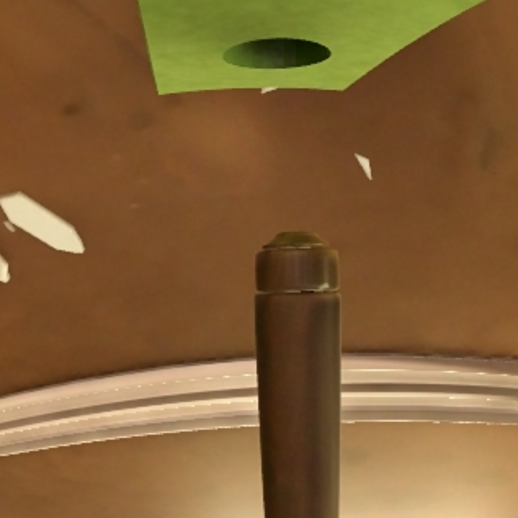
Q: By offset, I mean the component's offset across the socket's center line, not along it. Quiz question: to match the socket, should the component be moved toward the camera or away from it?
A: Toward it

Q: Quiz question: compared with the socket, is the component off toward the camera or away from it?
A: Away from it

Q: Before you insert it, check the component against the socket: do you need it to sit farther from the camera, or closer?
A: Closer

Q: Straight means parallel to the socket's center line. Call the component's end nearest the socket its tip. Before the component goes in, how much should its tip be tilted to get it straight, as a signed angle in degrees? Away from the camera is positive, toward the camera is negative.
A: -6°

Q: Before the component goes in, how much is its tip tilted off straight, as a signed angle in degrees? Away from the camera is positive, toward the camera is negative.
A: +6°

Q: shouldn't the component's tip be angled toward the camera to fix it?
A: yes

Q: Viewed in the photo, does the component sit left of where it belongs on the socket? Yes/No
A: No
